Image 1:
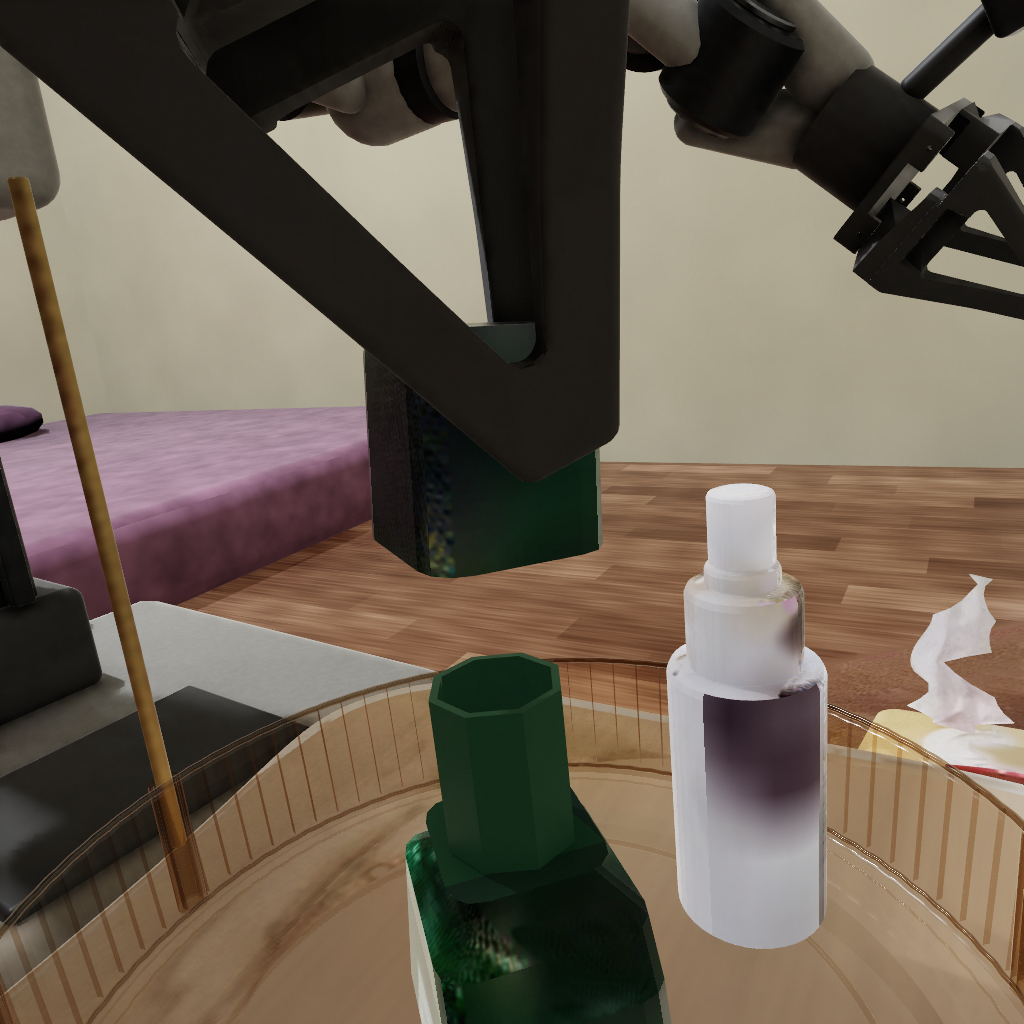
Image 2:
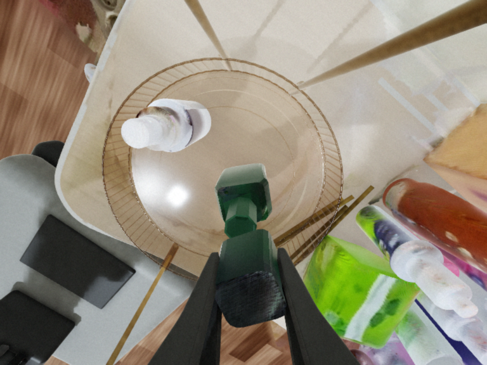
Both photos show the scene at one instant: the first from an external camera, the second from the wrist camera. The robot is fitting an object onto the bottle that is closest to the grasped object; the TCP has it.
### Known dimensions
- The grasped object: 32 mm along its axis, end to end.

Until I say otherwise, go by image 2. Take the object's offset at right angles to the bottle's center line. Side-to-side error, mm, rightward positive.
7.9 mm
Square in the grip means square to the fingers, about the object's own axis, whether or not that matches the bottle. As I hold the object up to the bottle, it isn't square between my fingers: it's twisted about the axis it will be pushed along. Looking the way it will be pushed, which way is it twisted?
Counterclockwise
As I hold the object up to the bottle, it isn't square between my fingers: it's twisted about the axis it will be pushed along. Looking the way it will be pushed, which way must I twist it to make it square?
Clockwise
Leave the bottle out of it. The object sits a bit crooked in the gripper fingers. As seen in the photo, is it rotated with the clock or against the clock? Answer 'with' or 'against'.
against
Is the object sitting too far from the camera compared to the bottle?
No
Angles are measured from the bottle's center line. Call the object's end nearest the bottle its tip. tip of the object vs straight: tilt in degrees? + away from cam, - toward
+4.0°
